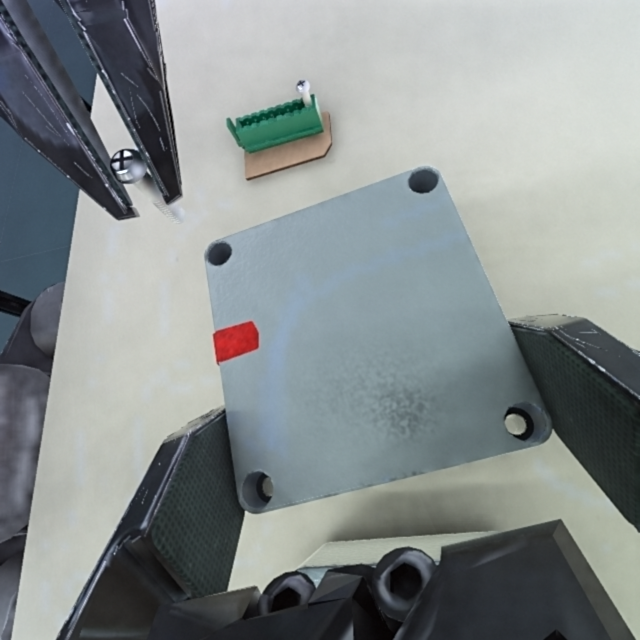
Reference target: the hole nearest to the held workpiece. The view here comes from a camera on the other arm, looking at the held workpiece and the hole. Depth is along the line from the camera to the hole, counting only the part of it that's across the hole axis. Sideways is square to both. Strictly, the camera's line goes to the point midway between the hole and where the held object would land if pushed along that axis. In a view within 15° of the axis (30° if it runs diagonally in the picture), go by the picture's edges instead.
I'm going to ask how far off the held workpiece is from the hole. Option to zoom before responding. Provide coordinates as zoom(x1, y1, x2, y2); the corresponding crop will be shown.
zoom(20, 90, 260, 330)
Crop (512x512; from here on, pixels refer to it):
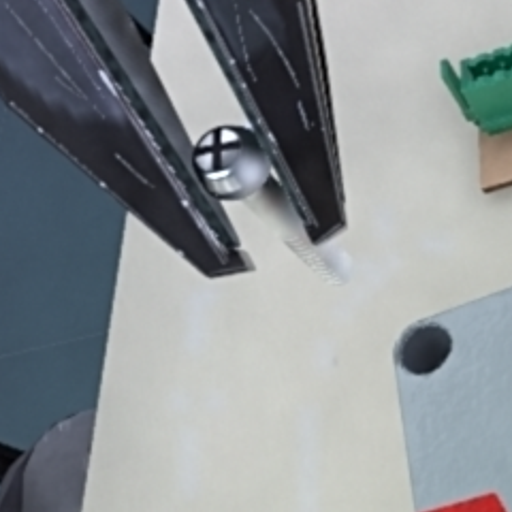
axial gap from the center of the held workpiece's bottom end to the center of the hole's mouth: 20.6 mm
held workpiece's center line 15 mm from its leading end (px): (271,203)
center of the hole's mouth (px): (425,348)
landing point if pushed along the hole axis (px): (427,350)
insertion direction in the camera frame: [0.25, 0.29, 0.92]
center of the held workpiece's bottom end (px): (341,273)

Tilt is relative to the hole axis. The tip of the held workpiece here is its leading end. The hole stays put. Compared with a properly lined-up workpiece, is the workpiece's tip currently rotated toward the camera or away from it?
The tip is rotated 9.2° away from the camera.
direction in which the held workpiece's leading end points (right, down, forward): [0.12, 0.22, 0.97]
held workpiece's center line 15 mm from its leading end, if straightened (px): (255,194)

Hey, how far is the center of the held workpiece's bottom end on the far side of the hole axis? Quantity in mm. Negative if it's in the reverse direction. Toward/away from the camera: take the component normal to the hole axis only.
-0.5
